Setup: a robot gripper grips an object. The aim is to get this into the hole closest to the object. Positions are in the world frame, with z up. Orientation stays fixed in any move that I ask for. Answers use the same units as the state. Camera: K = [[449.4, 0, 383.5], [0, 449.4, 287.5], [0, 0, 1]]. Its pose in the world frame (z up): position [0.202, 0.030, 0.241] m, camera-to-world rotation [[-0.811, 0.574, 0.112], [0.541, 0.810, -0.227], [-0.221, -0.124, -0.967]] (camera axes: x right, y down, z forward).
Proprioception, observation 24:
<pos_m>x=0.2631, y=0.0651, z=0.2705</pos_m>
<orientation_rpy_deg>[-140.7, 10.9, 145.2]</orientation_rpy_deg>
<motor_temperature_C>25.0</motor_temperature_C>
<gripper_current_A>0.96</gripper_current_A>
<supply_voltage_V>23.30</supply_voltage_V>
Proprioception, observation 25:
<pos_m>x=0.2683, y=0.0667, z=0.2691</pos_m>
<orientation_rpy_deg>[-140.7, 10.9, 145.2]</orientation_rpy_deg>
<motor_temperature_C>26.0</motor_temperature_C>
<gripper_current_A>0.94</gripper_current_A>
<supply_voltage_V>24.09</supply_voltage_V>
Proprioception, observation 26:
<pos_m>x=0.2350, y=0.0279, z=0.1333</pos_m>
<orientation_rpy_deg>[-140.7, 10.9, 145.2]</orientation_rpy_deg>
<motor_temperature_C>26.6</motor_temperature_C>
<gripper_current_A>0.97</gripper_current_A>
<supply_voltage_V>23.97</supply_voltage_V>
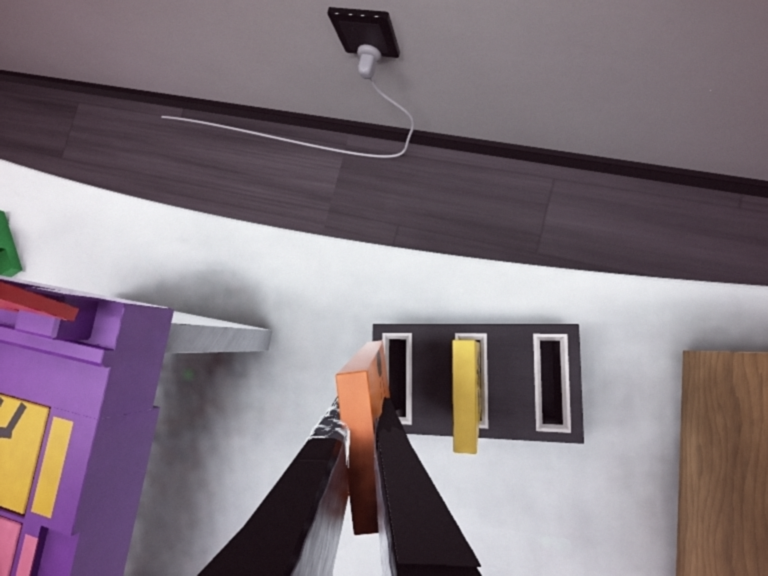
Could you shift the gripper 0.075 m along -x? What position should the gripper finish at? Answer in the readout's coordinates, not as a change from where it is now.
x=0.1600, y=0.0279, z=0.1333
